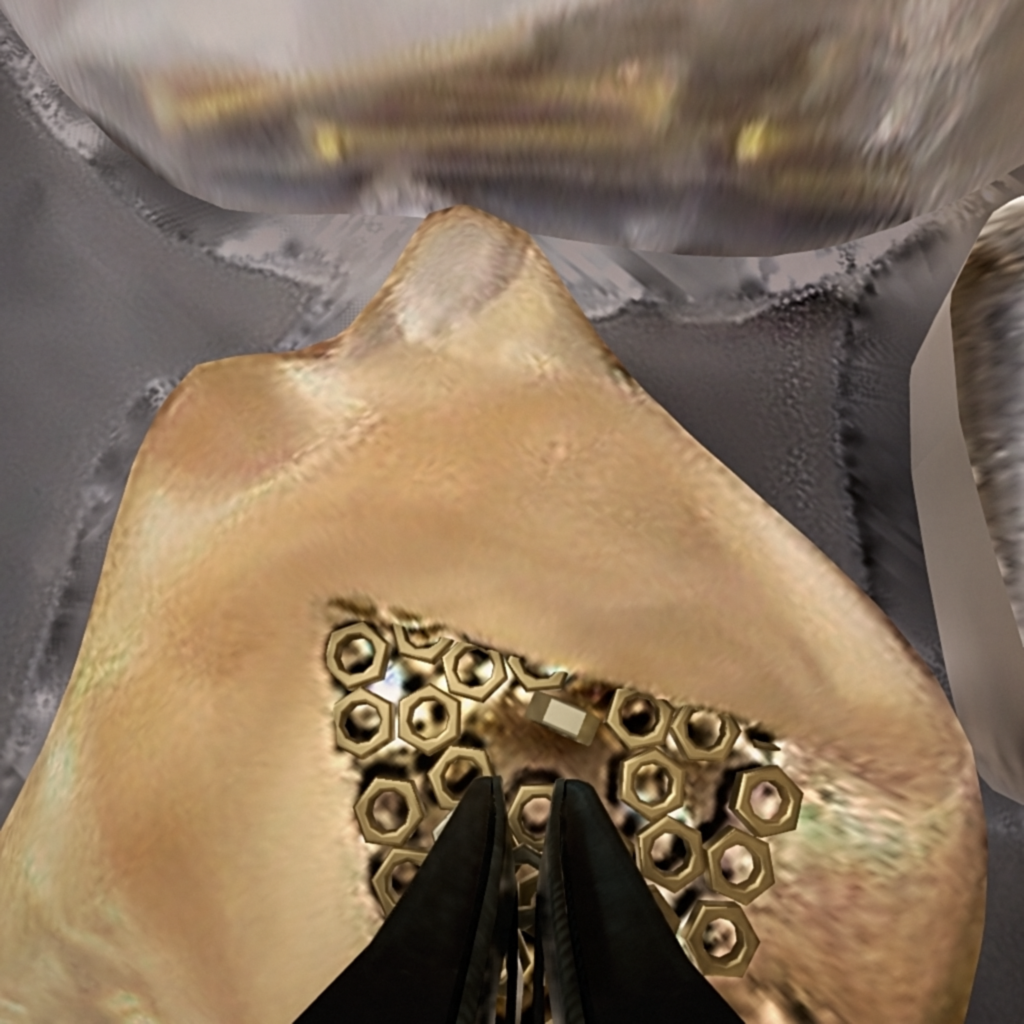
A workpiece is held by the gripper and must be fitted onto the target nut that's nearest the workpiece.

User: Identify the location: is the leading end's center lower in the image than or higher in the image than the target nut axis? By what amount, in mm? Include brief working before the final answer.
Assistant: Leading end at (523, 884), target nut at (493, 958)
Gap along the axis ≈ 4.7 mm
Pushed straight on, it lands at (522, 877)
Its miss has a component of 81.0 px up in the image
Scale that way ≈ 9.0 px/mm
Offset = 81.0 / 9.0 = 9.0 mm
=> 9.0 mm higher

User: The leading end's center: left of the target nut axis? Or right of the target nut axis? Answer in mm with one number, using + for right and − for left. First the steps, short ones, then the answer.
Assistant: Leading end at (523, 884), target nut at (493, 958)
Gap along the axis ≈ 4.7 mm
Pushed straight on, it lands at (522, 877)
Its miss has a component of 29.3 px right
Scale that way ≈ 8.27 px/mm
Offset = 29.3 / 8.27 = 3.5 mm
=> 3.5

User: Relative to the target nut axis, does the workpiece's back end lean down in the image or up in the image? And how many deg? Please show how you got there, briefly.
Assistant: Leading end at (523, 884)
10 mm back along its center line: (522, 892)
If it were straight, that would be at (524, 898)
The difference has a component of 6.3 px up in the image
At about 10.21 px/mm, that's 6.3 / 10.21 = 0.6 mm
Its back end leans asin(0.6 / 10) = 3° that way, so its leading end points down in the image
=> 3° up

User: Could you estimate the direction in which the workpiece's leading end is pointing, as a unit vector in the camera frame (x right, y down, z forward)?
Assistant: [0.02, 0.32, 0.95]
